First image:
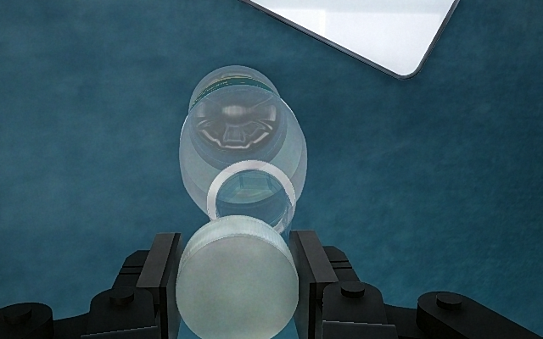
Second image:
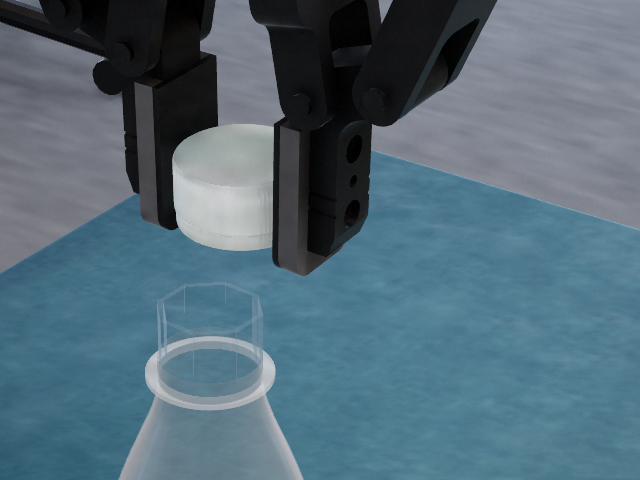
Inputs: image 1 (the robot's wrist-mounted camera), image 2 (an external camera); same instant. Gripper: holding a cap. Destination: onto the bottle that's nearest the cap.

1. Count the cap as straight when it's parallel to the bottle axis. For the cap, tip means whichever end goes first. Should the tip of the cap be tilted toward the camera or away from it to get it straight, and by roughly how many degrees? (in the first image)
Toward the camera, 2°
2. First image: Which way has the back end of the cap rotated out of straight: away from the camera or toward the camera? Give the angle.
Toward the camera, 2°
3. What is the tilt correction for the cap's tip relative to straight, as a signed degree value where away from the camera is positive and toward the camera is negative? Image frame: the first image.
-2°
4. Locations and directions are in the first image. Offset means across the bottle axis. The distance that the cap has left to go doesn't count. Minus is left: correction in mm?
6.8 mm
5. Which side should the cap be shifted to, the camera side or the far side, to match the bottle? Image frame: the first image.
The camera side, 3.9 mm.
